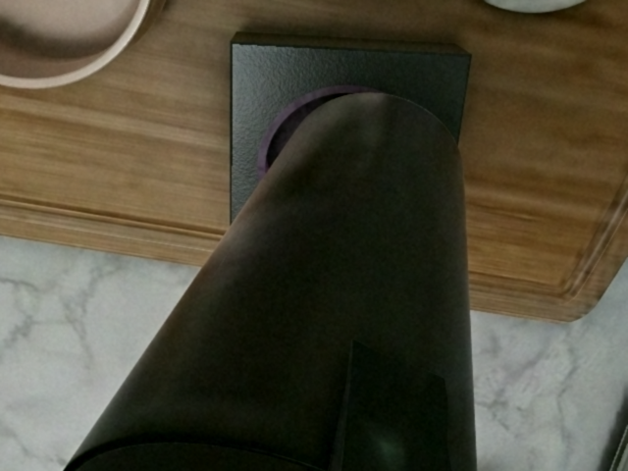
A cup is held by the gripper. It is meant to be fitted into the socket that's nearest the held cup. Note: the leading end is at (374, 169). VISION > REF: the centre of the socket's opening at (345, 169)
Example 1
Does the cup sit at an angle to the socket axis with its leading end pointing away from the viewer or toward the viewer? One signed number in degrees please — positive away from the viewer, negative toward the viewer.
-7
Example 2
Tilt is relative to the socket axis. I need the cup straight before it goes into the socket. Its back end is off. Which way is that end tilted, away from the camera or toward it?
Away from the camera.
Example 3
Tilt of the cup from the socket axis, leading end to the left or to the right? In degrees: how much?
Right, 17 degrees
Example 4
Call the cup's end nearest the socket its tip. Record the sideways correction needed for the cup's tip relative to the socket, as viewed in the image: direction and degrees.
Left, 17°
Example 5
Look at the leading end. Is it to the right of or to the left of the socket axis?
Right
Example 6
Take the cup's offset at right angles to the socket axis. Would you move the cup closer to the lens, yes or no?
No
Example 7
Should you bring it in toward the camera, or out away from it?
Out away from it
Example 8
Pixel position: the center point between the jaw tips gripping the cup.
(380, 365)
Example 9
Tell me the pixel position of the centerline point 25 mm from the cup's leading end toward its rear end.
(364, 201)
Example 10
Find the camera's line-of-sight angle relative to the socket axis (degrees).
19 degrees
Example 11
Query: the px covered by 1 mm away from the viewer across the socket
2.0
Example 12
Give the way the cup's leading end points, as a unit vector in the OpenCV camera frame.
[0.22, -0.58, 0.79]
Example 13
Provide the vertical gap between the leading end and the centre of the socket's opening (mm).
35.1 mm
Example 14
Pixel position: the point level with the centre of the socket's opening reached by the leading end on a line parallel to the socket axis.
(366, 145)
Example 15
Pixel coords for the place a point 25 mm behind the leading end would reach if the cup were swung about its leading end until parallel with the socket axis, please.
(381, 190)
